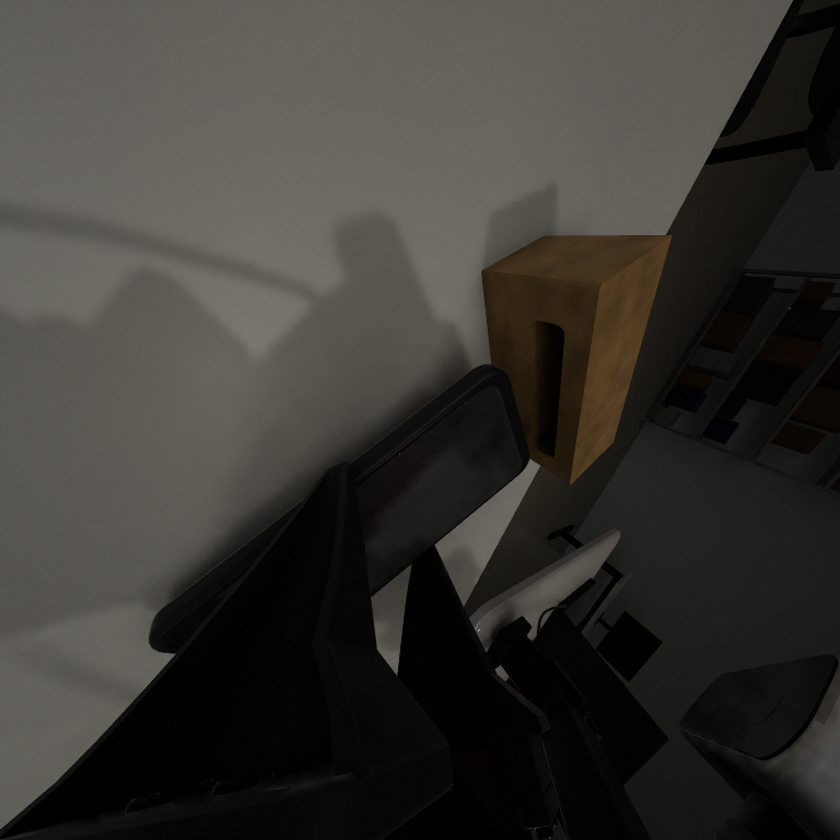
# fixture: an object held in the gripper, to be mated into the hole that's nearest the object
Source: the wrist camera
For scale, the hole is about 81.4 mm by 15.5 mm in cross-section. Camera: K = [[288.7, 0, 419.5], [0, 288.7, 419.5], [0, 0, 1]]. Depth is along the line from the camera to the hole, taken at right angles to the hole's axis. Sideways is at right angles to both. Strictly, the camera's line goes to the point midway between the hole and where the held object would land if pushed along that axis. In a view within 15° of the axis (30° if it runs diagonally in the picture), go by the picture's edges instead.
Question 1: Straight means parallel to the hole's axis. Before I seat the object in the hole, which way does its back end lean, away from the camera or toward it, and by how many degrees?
Away from the camera, by 12 degrees.
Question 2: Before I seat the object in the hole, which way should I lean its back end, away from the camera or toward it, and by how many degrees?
Toward the camera, by 12 degrees.
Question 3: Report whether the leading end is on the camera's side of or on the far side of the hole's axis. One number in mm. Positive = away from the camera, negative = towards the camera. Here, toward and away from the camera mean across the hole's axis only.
1
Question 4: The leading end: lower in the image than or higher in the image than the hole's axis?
Higher
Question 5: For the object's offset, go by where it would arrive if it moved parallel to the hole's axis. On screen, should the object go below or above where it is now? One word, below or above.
below
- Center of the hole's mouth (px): x=544, y=399
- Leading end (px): x=516, y=416
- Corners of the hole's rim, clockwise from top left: x=531, y=318, x=565, y=326, x=554, y=459, x=531, y=445
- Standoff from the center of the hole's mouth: 18 mm
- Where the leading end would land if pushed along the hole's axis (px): x=540, y=396
